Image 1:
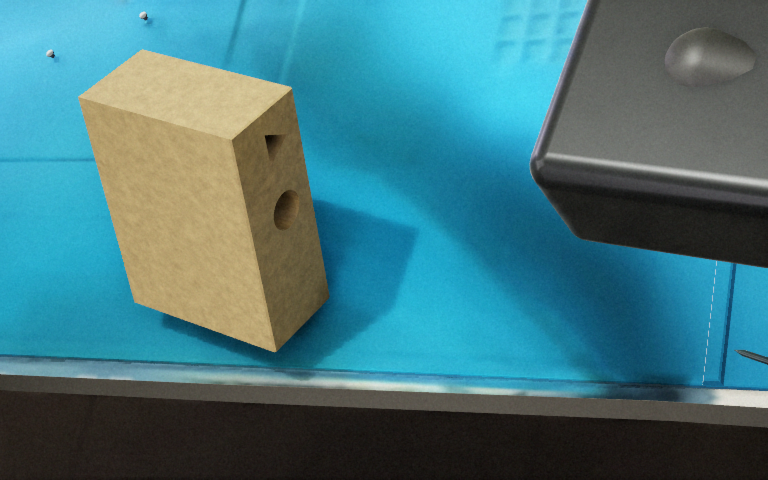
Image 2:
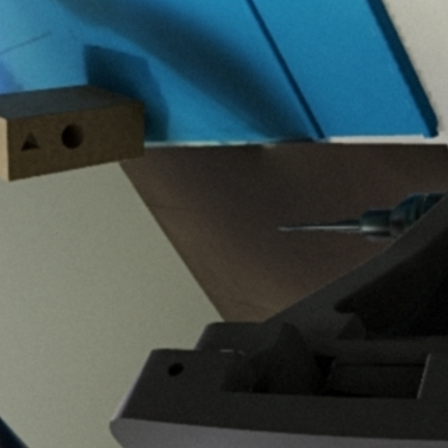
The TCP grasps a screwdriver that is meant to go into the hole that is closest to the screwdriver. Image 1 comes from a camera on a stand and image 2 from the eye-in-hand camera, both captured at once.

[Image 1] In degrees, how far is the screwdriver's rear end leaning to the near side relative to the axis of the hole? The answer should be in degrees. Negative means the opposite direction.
-21.2
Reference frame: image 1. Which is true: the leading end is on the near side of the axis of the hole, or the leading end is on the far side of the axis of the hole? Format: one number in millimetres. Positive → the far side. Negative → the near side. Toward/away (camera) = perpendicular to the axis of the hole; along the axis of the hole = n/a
-2.1
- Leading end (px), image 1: (734, 349)
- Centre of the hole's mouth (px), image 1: (286, 210)
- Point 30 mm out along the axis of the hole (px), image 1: (392, 242)
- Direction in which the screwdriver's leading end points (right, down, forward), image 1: [-0.94, -0.31, 0.15]
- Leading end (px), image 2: (276, 228)
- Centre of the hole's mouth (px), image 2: (72, 136)
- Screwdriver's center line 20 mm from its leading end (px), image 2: (340, 226)
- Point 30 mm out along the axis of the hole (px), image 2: (114, 153)
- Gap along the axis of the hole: 113.3 mm
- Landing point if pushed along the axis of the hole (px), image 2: (71, 142)
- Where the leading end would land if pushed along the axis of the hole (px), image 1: (280, 212)
